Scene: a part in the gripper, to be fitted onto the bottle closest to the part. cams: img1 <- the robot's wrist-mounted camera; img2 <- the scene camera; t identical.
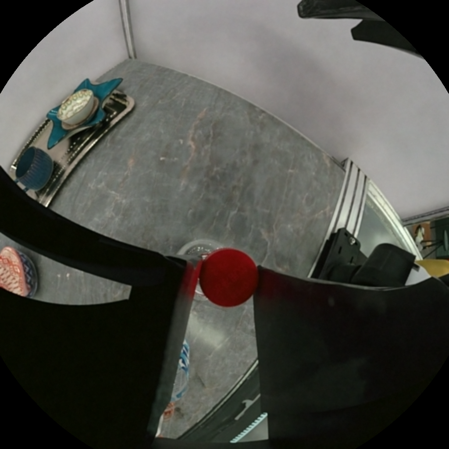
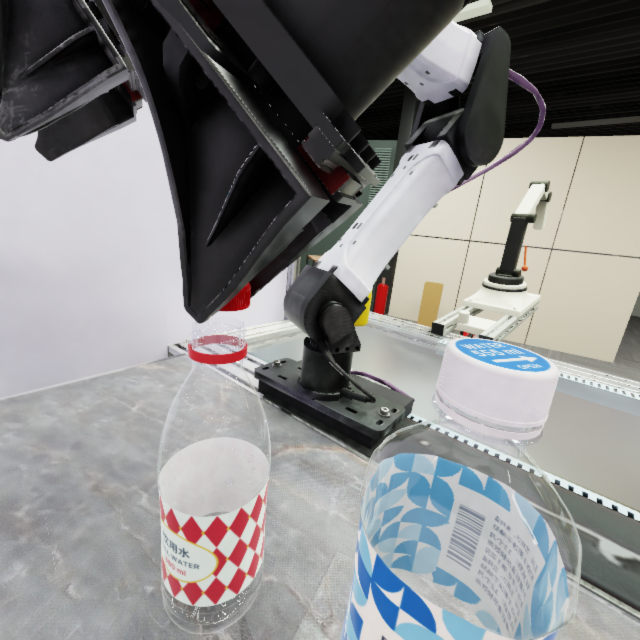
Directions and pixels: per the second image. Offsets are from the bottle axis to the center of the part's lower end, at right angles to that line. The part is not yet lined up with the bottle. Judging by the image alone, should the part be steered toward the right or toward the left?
Toward the left
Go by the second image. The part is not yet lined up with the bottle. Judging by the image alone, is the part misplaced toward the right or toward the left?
Toward the right
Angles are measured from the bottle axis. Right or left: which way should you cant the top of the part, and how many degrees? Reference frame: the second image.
Left, 2 degrees
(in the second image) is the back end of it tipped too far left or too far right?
right
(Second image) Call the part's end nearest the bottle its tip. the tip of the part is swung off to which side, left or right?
left
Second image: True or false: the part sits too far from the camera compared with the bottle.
True
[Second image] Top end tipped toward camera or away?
toward
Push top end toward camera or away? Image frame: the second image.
away
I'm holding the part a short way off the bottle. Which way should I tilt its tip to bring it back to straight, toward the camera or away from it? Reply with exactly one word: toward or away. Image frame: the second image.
toward
